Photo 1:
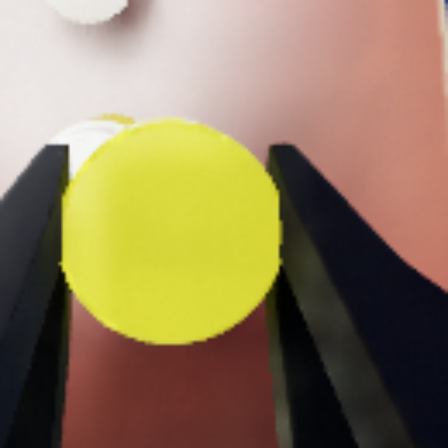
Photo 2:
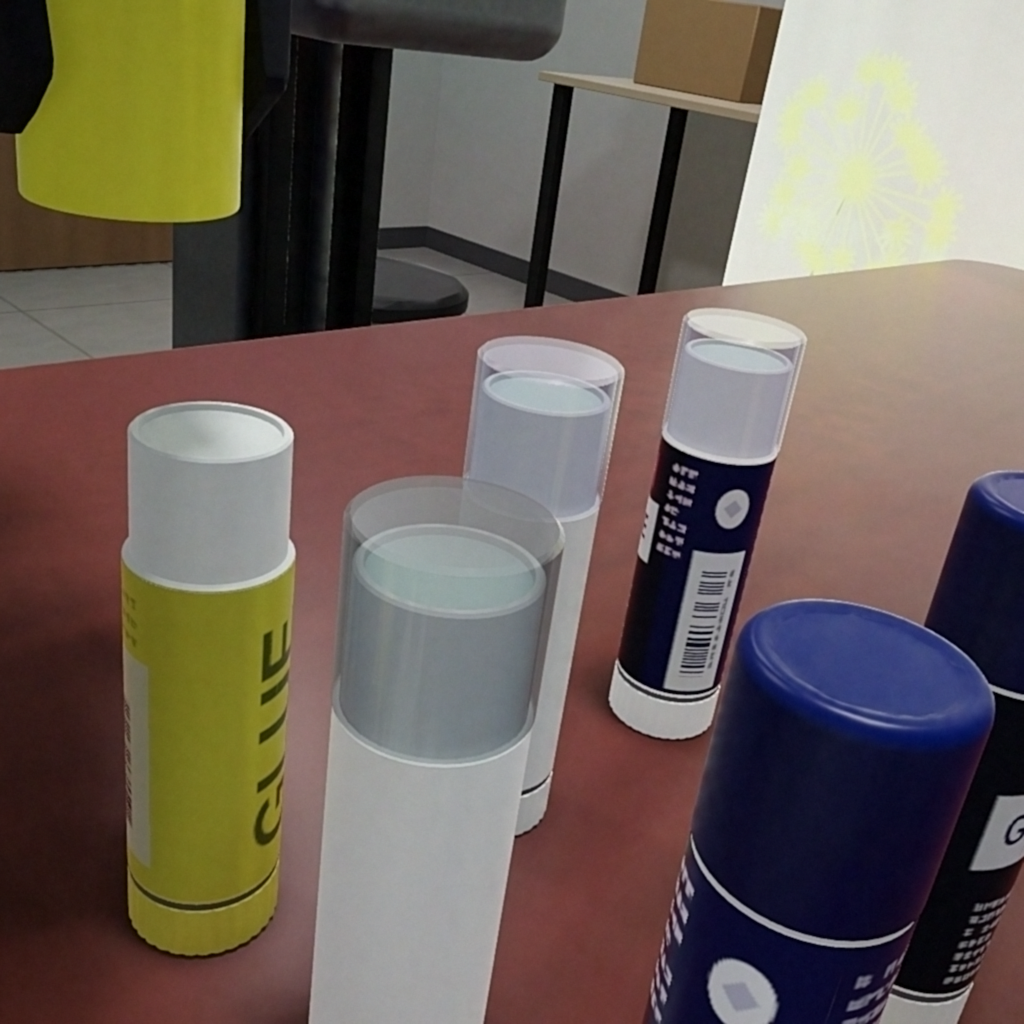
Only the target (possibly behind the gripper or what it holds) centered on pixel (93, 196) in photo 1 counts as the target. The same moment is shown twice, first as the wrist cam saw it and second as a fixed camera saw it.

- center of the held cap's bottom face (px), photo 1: (166, 209)
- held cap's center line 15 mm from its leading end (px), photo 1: (169, 224)
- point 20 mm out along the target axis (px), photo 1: (85, 211)
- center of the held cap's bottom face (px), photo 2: (132, 198)
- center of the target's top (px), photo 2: (212, 428)
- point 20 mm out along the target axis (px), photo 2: (214, 288)
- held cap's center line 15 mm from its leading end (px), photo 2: (130, 66)
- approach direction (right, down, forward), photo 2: [-0.13, 0.90, 0.42]
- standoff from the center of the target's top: 32 mm
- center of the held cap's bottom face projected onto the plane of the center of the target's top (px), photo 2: (135, 444)
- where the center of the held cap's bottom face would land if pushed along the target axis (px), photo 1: (163, 187)

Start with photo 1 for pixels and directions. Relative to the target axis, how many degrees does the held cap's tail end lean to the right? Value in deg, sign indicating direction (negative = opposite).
0.0

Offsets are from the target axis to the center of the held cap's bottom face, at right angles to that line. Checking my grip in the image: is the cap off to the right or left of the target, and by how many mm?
Right, 12 mm

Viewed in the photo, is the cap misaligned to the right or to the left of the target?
Right

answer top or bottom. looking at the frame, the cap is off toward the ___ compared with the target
top

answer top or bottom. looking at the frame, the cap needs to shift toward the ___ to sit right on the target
bottom
